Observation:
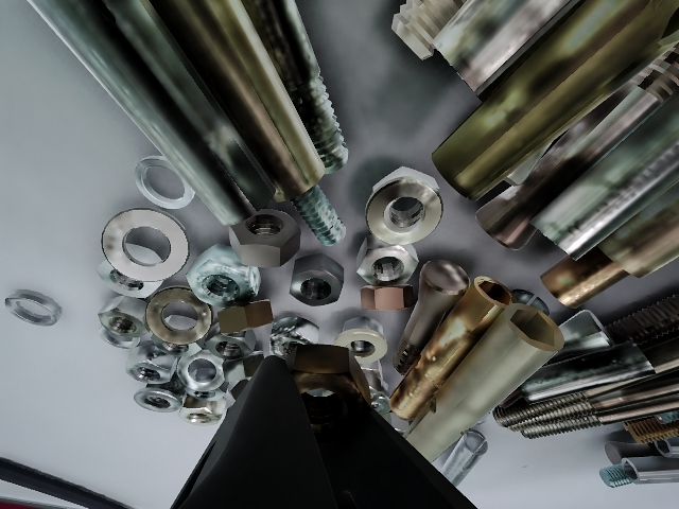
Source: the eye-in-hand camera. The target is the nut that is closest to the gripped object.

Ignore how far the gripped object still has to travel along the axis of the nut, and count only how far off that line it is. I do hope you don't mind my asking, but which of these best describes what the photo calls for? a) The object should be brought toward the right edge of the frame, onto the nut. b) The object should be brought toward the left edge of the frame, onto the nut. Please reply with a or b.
b
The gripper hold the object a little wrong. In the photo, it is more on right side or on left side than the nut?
Right side
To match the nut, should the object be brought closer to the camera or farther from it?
Farther
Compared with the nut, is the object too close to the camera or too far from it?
Too close
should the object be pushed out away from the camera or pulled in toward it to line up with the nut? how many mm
pushed out away from the camera, 3 mm
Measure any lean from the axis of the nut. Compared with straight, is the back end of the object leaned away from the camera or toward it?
Toward the camera
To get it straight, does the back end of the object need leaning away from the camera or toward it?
Away from the camera
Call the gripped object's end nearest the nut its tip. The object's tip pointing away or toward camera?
away
